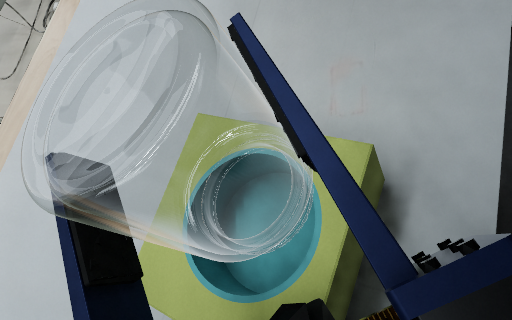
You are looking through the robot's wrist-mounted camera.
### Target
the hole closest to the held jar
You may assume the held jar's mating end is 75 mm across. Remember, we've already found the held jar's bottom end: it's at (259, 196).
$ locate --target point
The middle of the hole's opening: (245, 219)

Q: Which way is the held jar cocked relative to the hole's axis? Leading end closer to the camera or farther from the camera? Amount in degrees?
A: Closer, 4°

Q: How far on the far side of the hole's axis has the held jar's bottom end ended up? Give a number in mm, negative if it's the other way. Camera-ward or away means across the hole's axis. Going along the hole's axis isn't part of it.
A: -2.8

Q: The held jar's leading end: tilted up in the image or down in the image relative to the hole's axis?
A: Down

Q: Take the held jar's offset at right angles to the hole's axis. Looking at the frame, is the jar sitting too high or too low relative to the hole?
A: Too high

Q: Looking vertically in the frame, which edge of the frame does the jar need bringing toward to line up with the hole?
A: The bottom edge

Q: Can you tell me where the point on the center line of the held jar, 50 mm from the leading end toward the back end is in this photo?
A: (206, 159)

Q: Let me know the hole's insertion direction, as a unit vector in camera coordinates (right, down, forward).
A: [0.42, 0.33, 0.84]

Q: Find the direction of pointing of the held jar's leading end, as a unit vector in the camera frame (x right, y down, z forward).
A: [0.45, 0.40, 0.80]

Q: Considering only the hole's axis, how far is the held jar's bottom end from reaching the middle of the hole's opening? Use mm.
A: 2.8 mm

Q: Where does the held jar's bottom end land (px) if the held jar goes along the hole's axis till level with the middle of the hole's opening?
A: (261, 198)
